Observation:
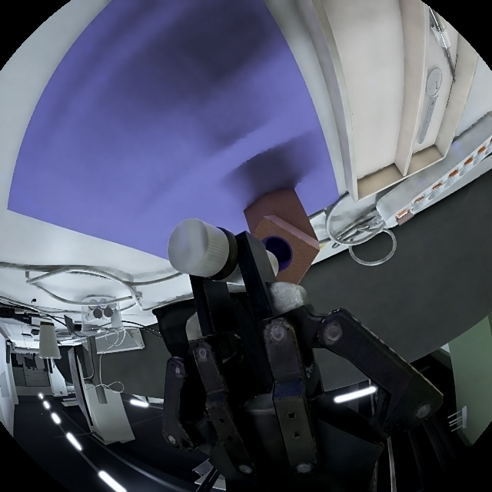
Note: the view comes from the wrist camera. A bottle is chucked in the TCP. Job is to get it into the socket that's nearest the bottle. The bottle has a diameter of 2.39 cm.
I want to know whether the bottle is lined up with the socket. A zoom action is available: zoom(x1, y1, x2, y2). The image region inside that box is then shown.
zoom(150, 190, 360, 400)
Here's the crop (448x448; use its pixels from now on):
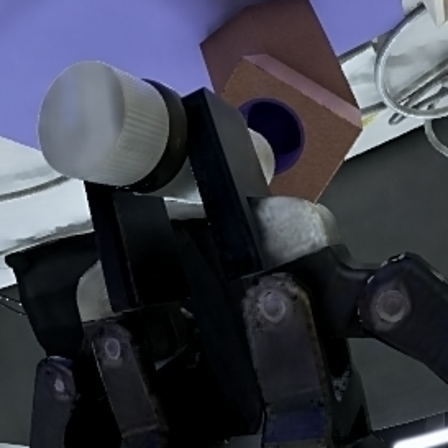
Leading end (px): (241, 166)
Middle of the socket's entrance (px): (265, 137)
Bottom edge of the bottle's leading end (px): (236, 201)
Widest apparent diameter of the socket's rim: 72 px
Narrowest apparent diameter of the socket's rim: 68 px
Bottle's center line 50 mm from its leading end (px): (160, 142)
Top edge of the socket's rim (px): (265, 101)
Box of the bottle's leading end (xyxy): [209, 130, 276, 202]
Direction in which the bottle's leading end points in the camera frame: [0.44, 0.20, 0.88]
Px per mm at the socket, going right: 2.6
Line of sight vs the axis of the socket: 16°
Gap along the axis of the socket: 29.1 mm
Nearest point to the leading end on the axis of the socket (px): (247, 156)
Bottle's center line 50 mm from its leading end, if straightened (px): (185, 225)
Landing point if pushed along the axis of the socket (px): (260, 146)

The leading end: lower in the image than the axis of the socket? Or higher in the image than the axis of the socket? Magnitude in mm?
Lower, 3.5 mm

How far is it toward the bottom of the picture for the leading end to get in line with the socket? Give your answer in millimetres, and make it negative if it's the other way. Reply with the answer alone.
-3.5

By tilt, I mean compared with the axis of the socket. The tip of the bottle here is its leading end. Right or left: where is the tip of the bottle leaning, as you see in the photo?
right

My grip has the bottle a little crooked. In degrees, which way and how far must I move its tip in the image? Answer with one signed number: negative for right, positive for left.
8°

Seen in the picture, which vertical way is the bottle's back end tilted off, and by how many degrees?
Up, 21°
